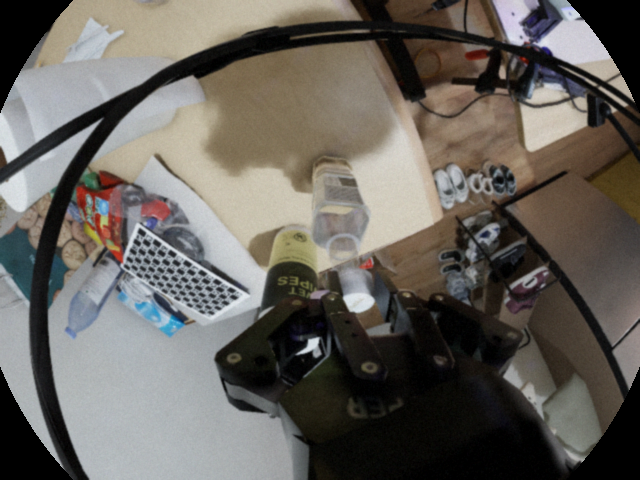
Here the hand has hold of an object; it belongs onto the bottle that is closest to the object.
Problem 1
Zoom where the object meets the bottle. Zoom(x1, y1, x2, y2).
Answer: zoom(310, 220, 410, 320)
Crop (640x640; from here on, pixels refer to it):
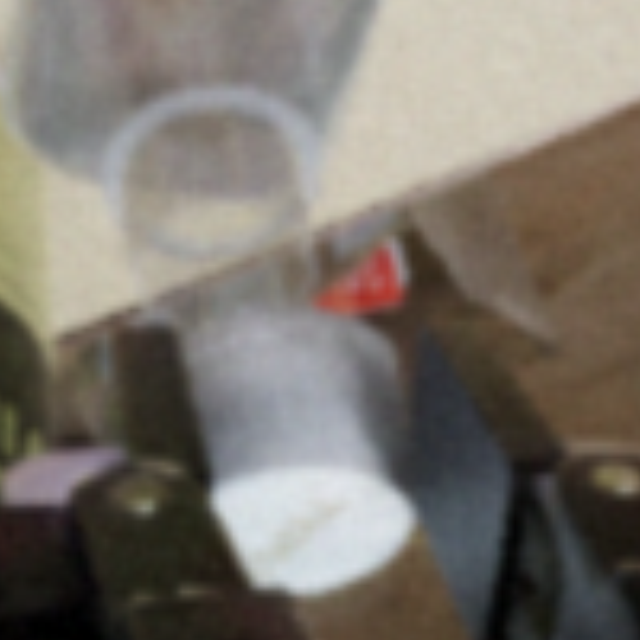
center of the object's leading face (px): (266, 387)
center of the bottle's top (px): (225, 270)
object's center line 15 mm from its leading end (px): (281, 491)
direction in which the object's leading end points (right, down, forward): [-0.04, -0.69, 0.72]
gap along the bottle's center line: 0.0257 m
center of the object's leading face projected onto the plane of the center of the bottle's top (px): (245, 248)
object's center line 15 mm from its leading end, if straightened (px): (279, 481)
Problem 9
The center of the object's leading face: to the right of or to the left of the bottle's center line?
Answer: right
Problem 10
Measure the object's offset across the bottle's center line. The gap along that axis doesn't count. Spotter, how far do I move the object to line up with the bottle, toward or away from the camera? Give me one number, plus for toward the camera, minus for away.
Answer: -3.4 mm
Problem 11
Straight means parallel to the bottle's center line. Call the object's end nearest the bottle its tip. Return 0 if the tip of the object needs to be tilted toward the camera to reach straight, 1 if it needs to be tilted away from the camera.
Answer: 1
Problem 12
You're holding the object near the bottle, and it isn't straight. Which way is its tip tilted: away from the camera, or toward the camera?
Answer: toward
